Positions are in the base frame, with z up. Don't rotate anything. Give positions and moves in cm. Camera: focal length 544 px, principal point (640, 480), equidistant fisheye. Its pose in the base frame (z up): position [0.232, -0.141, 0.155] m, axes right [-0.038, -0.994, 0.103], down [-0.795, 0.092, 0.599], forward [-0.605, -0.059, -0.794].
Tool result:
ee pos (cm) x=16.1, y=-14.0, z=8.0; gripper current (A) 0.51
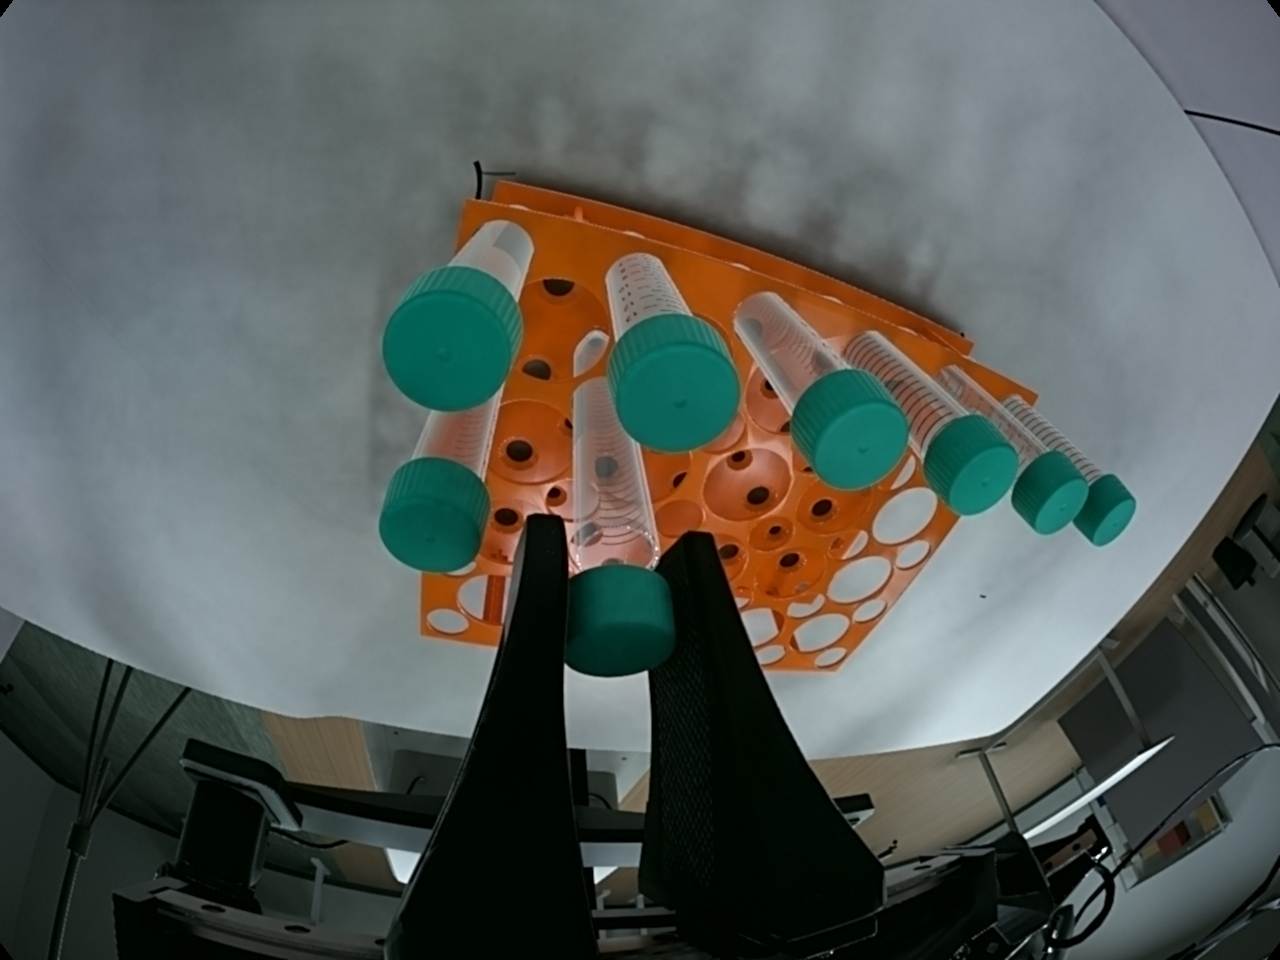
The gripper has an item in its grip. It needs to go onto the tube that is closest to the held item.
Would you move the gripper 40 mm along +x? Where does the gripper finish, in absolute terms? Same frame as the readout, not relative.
x=20.1, y=-14.0, z=8.0

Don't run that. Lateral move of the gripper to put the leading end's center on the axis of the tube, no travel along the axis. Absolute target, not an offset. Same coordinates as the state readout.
x=16.3, y=-14.2, z=8.0
